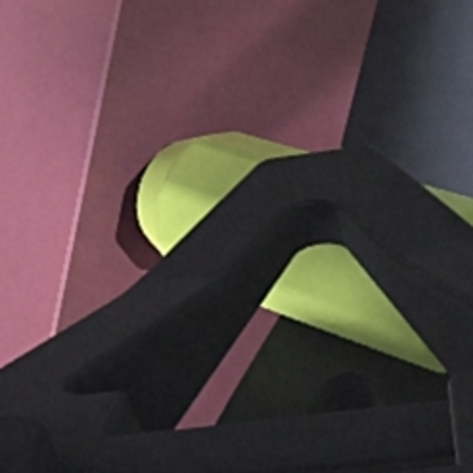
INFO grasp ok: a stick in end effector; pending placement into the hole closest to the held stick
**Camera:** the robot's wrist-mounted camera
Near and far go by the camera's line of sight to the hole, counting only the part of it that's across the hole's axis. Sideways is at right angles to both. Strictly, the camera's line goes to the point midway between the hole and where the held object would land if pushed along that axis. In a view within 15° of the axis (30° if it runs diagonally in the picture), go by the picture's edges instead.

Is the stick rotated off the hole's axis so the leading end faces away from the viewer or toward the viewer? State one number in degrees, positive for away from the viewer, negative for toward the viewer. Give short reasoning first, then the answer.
Leading end at (173,192)
10 mm back along its center line: (231,211)
If it were straight, that would be at (221,227)
The difference has a component of 0.2 px away from the viewer
At about 5.21 px/mm, that's 0.2 / 5.21 = 0.0 mm
Its rear end leans asin(0.0 / 10) = 0° that way
Answer: 0
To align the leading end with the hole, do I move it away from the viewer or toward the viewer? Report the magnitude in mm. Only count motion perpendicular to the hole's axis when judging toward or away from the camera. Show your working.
Leading end at (173,192), hole at (176,204)
Gap along the axis ≈ 5.4 mm
Pushed straight in, it lands at (149,174)
Its miss has a component of 39.8 px toward the viewer
Scale that way ≈ 5.12 px/mm
Offset = 39.8 / 5.12 = 7.8 mm
Answer: Away, 7.8 mm
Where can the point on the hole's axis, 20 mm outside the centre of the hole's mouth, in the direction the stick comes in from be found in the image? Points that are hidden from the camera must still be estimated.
(271,275)
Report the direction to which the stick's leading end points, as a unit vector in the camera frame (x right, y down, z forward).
[-0.75, -0.18, 0.64]
